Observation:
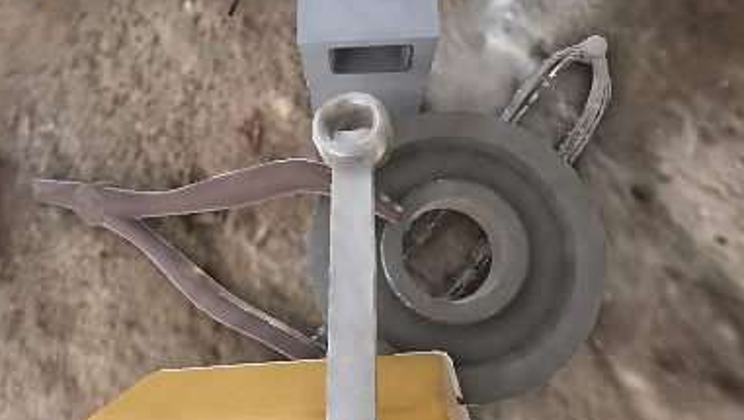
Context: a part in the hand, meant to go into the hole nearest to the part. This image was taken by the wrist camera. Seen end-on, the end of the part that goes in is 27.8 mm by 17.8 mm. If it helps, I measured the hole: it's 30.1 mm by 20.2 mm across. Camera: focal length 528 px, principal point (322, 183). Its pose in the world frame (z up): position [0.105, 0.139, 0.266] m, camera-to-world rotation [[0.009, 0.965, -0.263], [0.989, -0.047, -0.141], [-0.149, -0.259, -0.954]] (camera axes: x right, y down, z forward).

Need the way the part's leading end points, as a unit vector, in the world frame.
[-0.97, -0.01, -0.23]
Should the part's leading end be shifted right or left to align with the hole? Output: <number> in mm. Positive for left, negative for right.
-7.5
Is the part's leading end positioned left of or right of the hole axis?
left
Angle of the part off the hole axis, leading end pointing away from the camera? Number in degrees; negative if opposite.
13.1
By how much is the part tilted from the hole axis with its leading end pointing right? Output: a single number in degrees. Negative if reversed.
0.0
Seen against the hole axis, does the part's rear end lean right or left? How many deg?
0.0°
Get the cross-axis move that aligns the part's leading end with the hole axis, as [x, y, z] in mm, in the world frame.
[0.0, 7.2, -5.3]
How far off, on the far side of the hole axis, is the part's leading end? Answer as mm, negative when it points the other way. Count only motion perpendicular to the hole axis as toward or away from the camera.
-4.8
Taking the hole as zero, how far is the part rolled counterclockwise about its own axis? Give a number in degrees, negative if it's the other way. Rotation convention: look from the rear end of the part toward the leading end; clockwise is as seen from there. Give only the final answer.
9.2
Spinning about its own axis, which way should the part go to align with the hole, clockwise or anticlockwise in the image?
It should go clockwise.
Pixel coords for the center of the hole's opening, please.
(370, 60)
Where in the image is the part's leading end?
(352, 103)
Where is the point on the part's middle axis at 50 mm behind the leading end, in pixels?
(354, 224)
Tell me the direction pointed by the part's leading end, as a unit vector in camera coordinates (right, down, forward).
[0.01, -0.88, 0.47]
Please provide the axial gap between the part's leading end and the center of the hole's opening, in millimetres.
20.3 mm
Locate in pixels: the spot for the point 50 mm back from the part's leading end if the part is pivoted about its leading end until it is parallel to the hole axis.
(355, 234)
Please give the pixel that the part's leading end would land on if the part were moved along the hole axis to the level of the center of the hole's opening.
(351, 55)
